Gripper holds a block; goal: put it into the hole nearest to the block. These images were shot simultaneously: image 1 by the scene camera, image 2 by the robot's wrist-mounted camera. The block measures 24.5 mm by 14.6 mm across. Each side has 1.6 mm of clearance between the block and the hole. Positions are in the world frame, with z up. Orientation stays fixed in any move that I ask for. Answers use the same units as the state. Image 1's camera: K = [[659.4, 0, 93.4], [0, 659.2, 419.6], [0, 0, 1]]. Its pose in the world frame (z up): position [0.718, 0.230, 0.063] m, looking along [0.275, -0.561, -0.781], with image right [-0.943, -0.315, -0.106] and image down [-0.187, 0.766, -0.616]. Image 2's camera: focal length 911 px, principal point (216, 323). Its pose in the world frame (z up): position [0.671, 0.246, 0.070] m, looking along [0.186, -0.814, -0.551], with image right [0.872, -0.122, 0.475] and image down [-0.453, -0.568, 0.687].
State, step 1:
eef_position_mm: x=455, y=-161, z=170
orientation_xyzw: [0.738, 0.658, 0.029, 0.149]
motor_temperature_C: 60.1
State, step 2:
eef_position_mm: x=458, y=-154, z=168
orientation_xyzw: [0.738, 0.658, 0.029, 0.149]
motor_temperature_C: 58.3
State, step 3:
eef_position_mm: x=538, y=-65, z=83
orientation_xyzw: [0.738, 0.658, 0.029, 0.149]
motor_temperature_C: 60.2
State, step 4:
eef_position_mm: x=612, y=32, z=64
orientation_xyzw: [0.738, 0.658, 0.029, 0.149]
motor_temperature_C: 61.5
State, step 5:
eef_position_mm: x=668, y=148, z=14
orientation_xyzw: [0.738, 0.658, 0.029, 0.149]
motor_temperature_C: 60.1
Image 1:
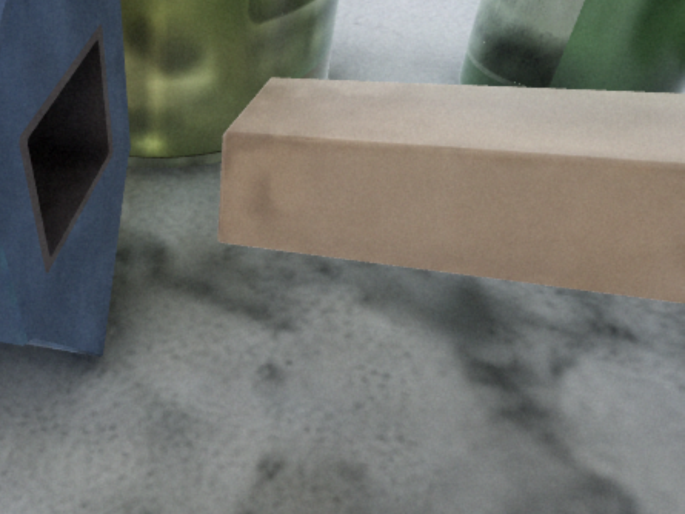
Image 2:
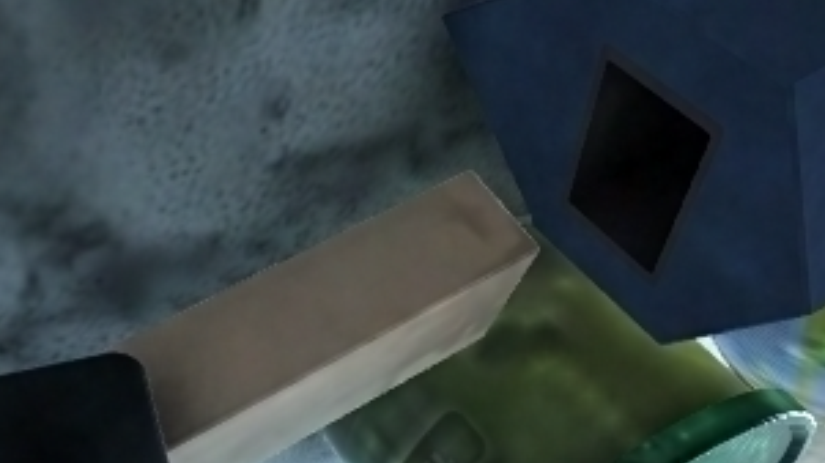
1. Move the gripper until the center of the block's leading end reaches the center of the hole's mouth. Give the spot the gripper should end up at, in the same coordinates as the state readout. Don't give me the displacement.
x=691, y=153, z=16
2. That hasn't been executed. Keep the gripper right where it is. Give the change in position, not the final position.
x=0, y=0, z=0
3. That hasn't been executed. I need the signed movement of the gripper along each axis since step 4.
x=56, y=116, z=-50
